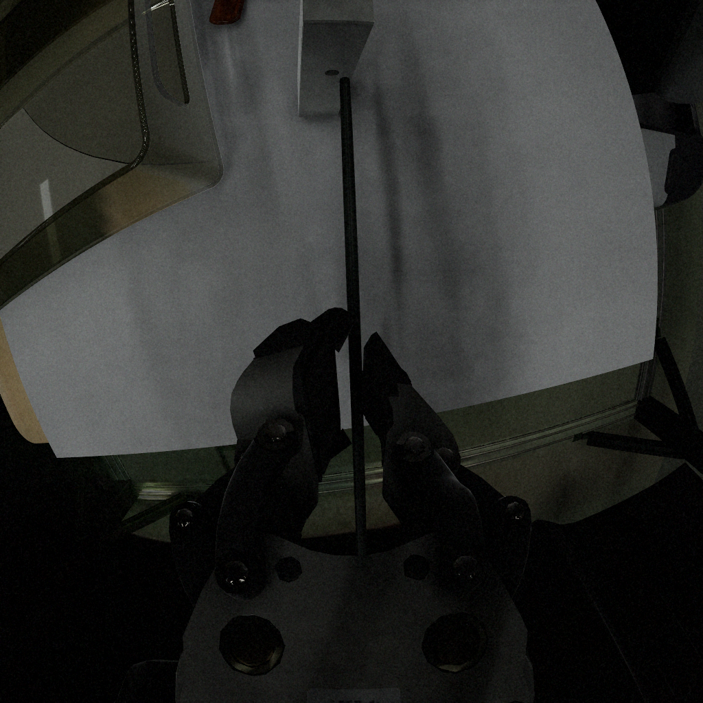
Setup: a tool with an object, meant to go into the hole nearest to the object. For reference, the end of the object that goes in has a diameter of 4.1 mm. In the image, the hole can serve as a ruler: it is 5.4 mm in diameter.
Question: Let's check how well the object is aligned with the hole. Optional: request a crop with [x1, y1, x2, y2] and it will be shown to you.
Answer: [270, 60, 370, 160]
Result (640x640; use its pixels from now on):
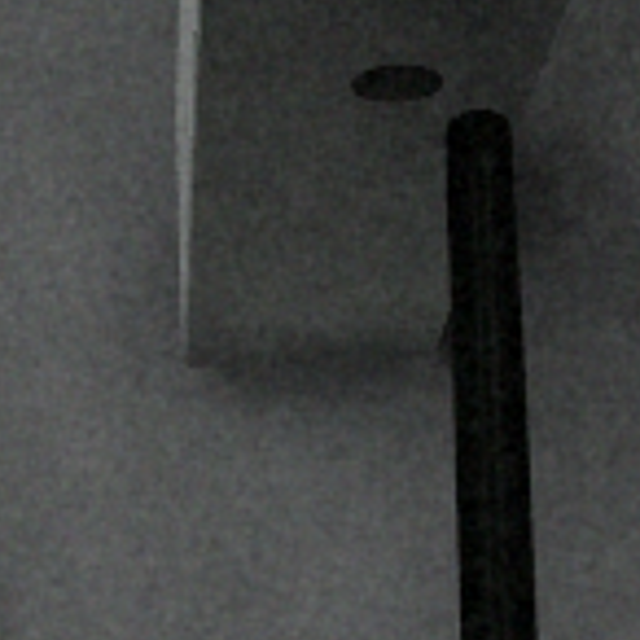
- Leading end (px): [478, 115]
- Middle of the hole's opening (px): [397, 84]
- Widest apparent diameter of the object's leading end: 69 px
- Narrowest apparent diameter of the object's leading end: 28 px
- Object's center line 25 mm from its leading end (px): [493, 497]
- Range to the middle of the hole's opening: 14.2 cm
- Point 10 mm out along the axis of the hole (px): [403, 226]
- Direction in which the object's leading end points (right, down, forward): [-0.04, -0.95, -0.32]
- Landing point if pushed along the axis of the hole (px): [475, 64]
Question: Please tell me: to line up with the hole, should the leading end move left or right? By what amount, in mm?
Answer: Left, 5 mm
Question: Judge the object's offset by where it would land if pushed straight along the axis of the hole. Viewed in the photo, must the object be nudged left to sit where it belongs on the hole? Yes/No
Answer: Yes
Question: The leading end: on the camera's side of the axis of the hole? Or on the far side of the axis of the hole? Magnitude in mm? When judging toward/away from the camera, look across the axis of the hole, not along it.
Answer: Camera's side, 2 mm
